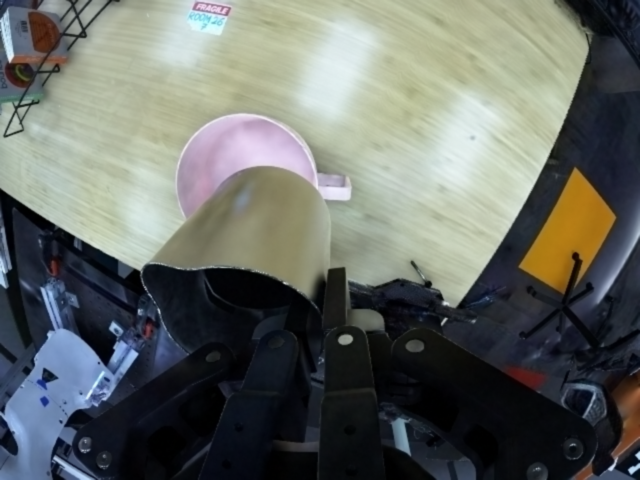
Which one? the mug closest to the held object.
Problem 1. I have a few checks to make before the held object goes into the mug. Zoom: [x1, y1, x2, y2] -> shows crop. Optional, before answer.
[140, 100, 470, 430]
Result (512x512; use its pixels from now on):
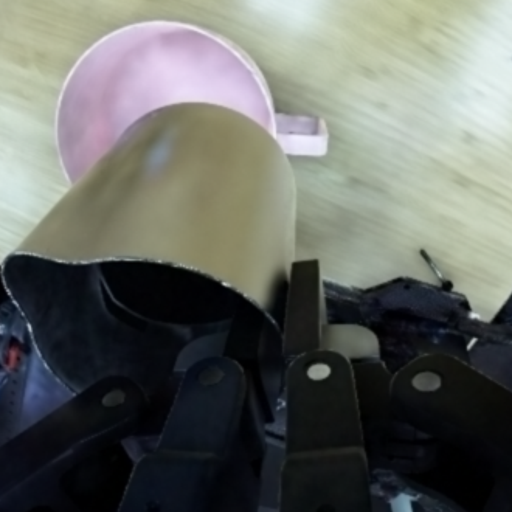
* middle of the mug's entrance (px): [158, 139]
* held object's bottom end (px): [198, 191]
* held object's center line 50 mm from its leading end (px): [177, 274]
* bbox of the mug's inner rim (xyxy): [58, 24, 272, 241]
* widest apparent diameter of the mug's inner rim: 221 px
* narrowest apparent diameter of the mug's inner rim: 209 px
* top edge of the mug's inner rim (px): [151, 24]
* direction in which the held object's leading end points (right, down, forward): [-0.01, -0.55, 0.84]
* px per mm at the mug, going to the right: 1.8
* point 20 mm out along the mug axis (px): [147, 150]
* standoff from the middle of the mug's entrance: 6.33 cm
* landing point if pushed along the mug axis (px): [220, 147]
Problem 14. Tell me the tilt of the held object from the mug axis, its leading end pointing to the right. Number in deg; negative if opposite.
-1
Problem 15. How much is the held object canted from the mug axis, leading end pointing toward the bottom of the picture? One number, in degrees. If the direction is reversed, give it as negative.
-9
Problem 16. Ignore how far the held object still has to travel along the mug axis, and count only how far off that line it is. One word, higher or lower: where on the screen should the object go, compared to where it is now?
higher
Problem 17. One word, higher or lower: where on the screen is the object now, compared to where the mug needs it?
lower
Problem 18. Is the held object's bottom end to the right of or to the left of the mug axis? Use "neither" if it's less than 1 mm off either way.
right
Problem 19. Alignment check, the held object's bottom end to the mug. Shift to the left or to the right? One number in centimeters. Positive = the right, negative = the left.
-3.33
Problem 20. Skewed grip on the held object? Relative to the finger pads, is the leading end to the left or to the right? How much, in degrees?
left, 3 degrees
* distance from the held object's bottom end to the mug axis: 3.37 cm
